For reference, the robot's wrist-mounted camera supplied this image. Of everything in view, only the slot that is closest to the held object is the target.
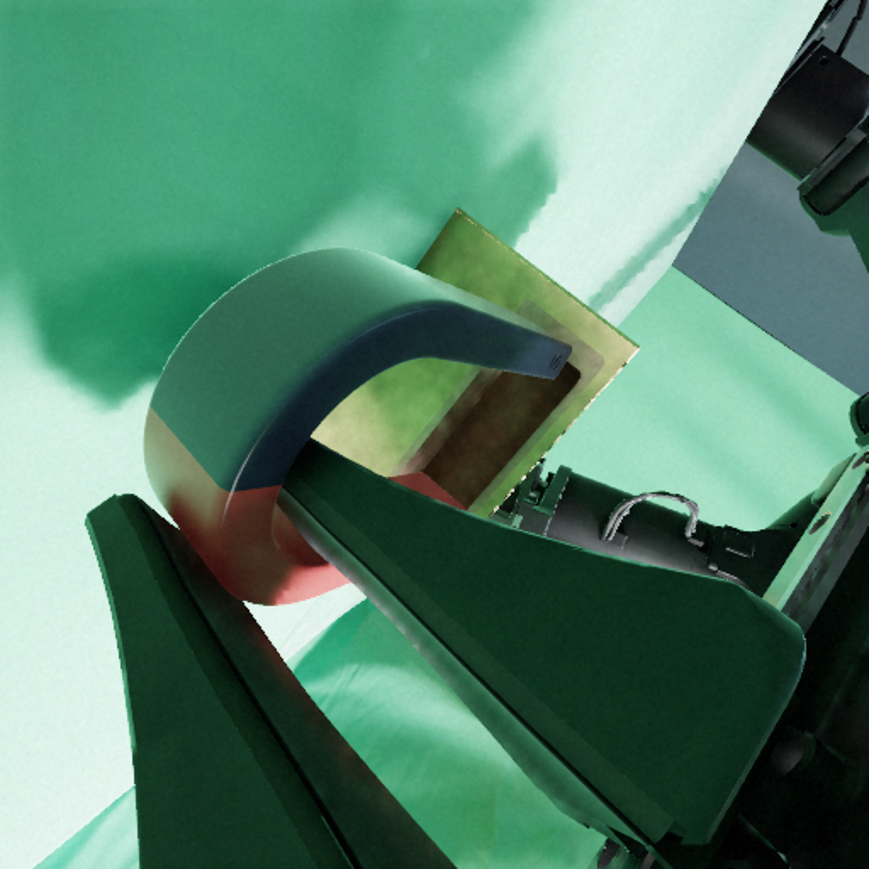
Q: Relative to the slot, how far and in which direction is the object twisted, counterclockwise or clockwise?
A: It's twisted 8° counterclockwise.
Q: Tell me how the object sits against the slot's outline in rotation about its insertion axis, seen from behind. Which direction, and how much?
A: Counterclockwise, 8 degrees
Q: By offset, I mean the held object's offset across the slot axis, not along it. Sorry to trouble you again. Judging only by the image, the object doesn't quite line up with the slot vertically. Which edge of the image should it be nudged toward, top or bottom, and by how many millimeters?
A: Bottom, 2 mm
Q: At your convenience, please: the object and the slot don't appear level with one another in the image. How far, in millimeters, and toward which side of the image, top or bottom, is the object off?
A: Toward the top, 2 mm
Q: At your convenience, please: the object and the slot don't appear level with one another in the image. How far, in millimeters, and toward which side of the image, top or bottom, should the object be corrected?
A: Toward the bottom, 2 mm
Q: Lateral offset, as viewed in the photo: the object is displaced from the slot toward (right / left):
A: Right
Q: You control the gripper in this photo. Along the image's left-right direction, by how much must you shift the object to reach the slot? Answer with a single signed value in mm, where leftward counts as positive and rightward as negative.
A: +3 mm
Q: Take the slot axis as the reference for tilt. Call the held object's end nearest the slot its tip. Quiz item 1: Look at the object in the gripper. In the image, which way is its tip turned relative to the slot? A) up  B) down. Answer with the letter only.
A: B
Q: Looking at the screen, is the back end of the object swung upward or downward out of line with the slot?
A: upward
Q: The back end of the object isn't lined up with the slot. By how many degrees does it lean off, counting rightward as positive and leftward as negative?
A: -14°
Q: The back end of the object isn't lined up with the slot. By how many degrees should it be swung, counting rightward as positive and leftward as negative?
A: +14°
